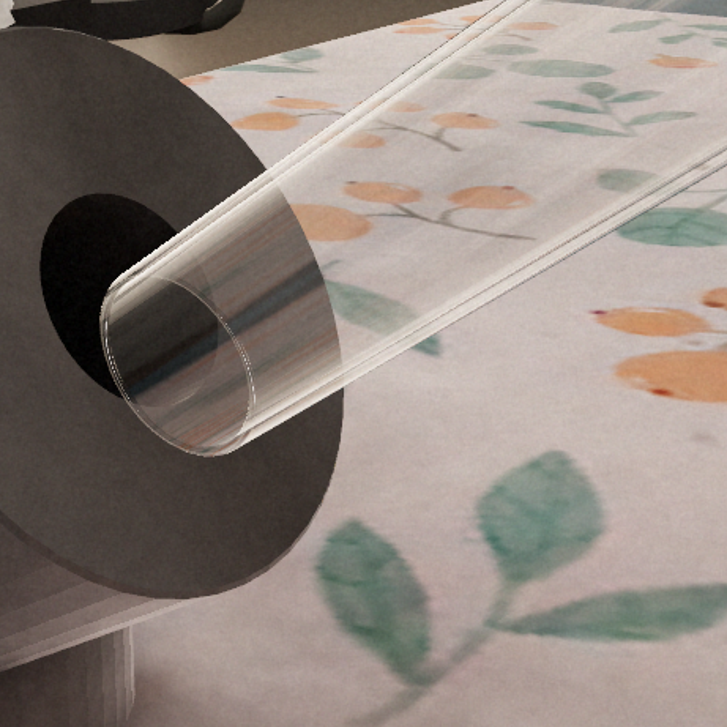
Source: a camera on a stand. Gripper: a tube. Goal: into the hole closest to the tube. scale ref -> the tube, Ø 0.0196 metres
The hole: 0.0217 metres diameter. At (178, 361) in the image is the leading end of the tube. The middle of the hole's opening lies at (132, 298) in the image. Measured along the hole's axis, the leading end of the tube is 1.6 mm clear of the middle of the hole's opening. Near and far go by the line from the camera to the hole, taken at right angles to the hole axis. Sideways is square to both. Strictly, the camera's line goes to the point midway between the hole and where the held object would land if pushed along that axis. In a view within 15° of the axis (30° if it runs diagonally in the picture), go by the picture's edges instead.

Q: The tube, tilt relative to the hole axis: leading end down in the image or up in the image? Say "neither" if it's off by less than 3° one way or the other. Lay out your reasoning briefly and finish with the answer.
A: Leading end at (178, 361)
50 mm back along its center line: (614, 80)
If it were straight, that would be at (617, 136)
The difference has a component of 49.6 px up in the image
At about 13.42 px/mm, that's 49.6 / 13.42 = 3.7 mm
Its rear end leans asin(3.7 / 50) = 4° that way, so its leading end points down in the image
So: Down
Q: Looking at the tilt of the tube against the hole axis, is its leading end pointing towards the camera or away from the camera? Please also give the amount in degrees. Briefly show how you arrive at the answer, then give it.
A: Leading end at (178, 361)
50 mm back along its center line: (614, 80)
If it were straight, that would be at (617, 136)
The difference has a component of 28.1 px away from the camera
At about 6.26 px/mm, that's 28.1 / 6.26 = 4.5 mm
Its rear end leans asin(4.5 / 50) = 5° that way, so its leading end points towards the camera
So: Towards, 5°
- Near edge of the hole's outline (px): (58, 336)
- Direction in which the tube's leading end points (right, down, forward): [-0.66, 0.43, 0.62]
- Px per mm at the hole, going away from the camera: 7.3
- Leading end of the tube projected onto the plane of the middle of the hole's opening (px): (167, 367)
